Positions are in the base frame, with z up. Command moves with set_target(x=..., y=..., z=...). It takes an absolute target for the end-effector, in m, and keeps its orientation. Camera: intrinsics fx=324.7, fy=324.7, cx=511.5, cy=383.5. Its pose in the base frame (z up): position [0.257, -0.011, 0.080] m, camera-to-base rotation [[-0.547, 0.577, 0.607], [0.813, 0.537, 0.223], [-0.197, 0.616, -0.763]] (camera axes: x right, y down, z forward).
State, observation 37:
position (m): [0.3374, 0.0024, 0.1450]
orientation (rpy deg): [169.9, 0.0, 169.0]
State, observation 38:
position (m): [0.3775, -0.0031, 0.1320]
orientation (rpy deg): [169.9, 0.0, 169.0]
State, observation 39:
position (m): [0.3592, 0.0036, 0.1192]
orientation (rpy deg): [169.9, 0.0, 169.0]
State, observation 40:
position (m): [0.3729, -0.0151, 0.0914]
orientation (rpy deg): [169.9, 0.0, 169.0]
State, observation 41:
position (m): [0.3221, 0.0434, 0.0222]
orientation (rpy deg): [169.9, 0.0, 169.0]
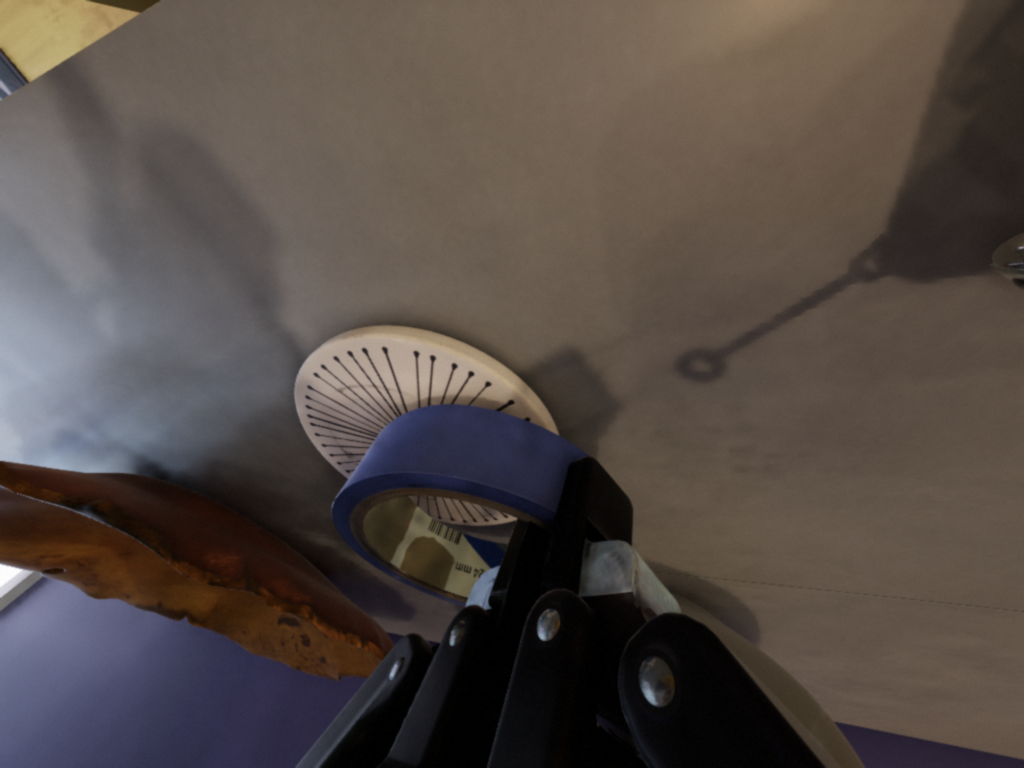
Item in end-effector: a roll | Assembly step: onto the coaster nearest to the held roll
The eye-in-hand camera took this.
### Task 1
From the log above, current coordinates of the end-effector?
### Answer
[0.3221, 0.0434, 0.0222]

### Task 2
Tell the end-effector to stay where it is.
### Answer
set_target(x=0.3221, y=0.0434, z=0.0222)

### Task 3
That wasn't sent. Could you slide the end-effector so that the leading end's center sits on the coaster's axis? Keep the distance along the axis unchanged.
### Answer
set_target(x=0.3266, y=0.0149, z=0.0222)
